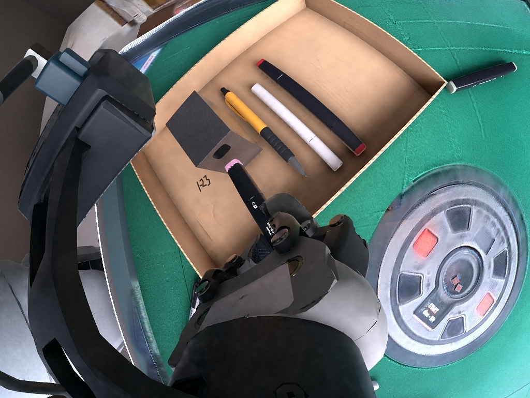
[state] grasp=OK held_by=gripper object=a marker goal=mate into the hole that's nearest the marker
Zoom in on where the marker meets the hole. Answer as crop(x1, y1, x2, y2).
crop(200, 120, 310, 230)
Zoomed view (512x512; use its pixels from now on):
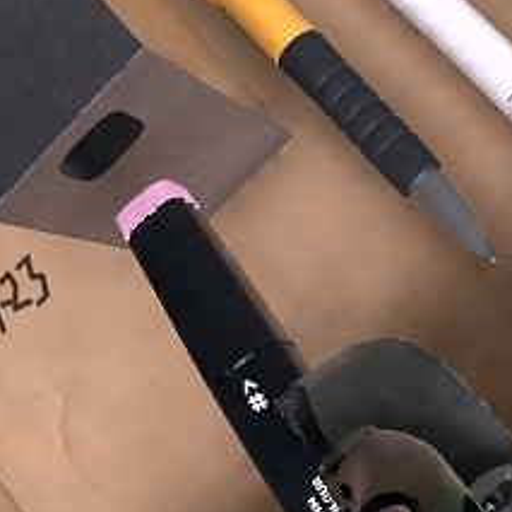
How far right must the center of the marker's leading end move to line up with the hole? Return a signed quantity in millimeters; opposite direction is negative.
-0.3
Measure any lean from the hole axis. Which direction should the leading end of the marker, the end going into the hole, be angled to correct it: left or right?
left
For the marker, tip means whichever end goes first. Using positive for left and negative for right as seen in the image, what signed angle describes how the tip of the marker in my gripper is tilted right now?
-7°
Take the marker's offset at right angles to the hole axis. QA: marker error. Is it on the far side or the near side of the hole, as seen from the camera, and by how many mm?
Far side, 6.6 mm
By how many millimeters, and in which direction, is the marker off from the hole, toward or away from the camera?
6.6 mm away from the camera
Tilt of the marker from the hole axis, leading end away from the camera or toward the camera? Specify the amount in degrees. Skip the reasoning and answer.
4° away
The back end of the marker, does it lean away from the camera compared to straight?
No
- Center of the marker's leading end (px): [150, 202]
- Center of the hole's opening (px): [102, 147]
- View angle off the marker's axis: 63°
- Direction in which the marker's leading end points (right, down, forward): [-0.52, -0.81, 0.27]
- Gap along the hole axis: 11.4 mm
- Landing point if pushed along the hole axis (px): [114, 159]
